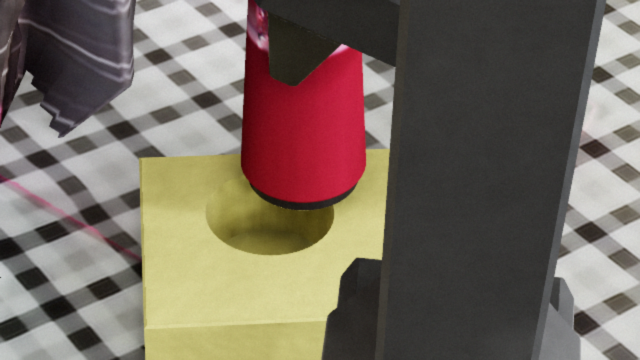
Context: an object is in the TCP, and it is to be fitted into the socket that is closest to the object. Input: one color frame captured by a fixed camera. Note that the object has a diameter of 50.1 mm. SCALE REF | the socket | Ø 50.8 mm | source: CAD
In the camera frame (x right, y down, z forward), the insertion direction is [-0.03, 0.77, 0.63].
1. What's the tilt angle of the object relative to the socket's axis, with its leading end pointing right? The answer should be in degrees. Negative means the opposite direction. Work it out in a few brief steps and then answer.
Leading end at [303, 176]
30 mm back along its center line: [303, 117]
If it were straight, that would be at [305, 116]
The difference has a component of 1.8 px left
At about 2.55 px/mm, that's 1.8 / 2.55 = 0.7 mm
Its top leans asin(0.7 / 30) = 1° that way, so its leading end points right
So: 1

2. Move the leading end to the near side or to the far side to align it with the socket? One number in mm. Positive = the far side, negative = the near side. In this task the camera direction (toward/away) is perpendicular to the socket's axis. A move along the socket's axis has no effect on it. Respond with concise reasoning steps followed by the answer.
Leading end at [303, 176], socket at [269, 212]
Gap along the axis ≈ 2.6 mm
Pushed straight in, it lands at [303, 181]
Its miss has a component of 32.1 px to the far side
Scale that way ≈ 1.61 px/mm
Offset = 32.1 / 1.61 = 19.9 mm
So: -19.9

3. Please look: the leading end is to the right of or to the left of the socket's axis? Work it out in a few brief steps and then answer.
Leading end at [303, 176], socket at [269, 212]
Gap along the axis ≈ 2.6 mm
Pushed straight in, it lands at [303, 181]
Its miss has a component of 32.4 px right
Scale that way ≈ 2.5 px/mm
Offset = 32.4 / 2.5 = 13.0 mm
So: Right

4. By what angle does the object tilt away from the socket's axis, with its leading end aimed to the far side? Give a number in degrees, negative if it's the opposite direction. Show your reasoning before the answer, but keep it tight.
Leading end at [303, 176]
30 mm back along its center line: [303, 117]
If it were straight, that would be at [305, 116]
The difference has a component of 0.2 px to the near side
At about 1.55 px/mm, that's 0.2 / 1.55 = 0.1 mm
Its top leans asin(0.1 / 30) = 0° that way
So: 0
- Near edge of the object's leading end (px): [302, 212]
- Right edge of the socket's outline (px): [334, 213]
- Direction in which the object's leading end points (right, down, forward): [-0.01, 0.77, 0.64]
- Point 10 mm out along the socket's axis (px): [270, 192]
